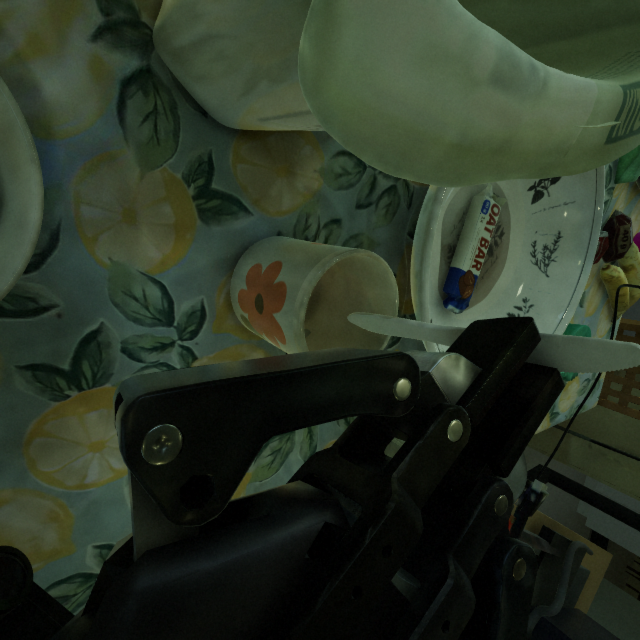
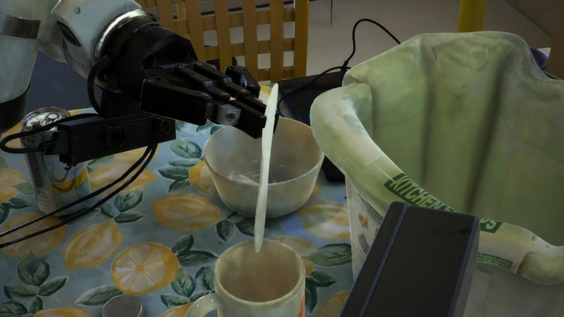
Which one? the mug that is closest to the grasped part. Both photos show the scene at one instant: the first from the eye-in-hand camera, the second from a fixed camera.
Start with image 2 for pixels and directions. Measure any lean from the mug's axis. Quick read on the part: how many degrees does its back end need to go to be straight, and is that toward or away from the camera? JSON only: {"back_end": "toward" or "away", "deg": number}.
{"back_end": "toward", "deg": 16.7}
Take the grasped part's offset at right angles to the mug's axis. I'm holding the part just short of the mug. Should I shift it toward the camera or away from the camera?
I should shift it toward the camera.
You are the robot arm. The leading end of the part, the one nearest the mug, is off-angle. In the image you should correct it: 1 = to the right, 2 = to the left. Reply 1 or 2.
1
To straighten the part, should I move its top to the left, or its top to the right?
Top to the left
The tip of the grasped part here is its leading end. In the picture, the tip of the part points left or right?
left
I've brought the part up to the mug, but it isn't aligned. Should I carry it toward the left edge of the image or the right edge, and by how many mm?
The right edge, 1.1 mm
